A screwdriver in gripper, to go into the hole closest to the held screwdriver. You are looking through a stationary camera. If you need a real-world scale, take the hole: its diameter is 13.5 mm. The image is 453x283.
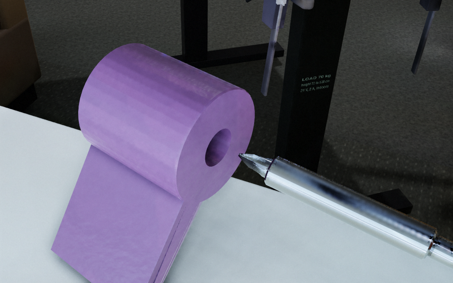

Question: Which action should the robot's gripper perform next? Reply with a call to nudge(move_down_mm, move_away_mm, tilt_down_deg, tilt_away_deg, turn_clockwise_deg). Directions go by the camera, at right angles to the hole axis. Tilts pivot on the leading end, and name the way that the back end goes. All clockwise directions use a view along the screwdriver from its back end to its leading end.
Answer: nudge(1.1, 4.1, 2, -8, 0)
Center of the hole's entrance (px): [218, 147]
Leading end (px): [239, 154]
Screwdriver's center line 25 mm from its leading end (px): [314, 189]
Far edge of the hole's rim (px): [226, 152]
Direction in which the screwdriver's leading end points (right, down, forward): [-0.86, -0.40, 0.33]
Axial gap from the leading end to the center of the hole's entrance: 10 mm
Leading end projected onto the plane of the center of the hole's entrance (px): [214, 141]
